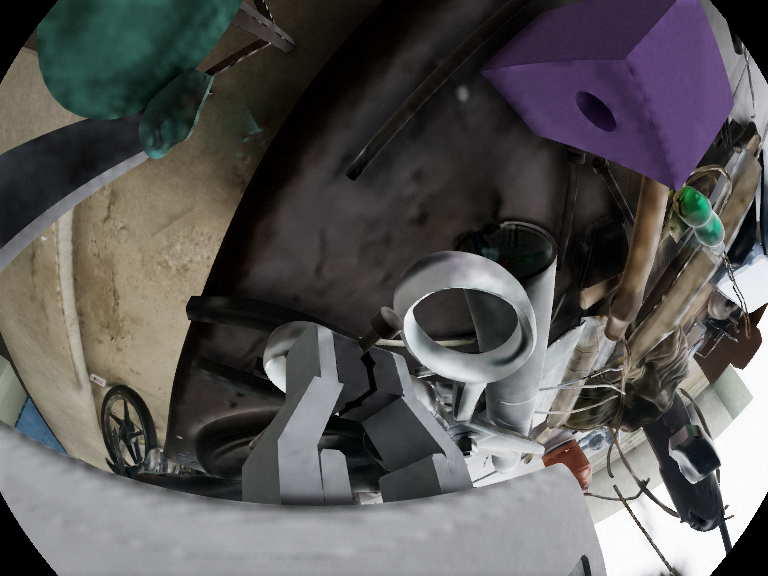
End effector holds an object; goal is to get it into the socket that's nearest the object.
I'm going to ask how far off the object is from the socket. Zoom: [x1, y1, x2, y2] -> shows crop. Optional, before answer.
[330, 0, 740, 410]
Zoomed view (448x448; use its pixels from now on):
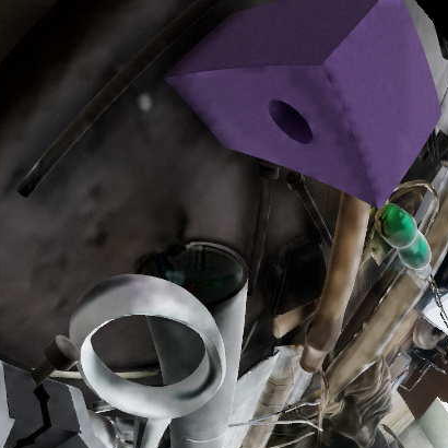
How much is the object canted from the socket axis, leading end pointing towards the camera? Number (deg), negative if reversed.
1
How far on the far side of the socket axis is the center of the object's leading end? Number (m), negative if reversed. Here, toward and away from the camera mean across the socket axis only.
0.002
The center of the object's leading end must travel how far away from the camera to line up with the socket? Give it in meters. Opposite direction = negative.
-0.002
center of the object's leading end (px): (68, 347)
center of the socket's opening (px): (290, 122)
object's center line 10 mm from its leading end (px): (42, 372)
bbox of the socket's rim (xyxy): [267, 99, 312, 144]
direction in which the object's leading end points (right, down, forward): [0.63, -0.66, -0.41]
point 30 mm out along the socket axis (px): (200, 218)
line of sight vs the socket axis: 61°
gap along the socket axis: 0.071 m
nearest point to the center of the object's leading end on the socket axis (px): (66, 350)
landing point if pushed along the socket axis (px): (286, 124)
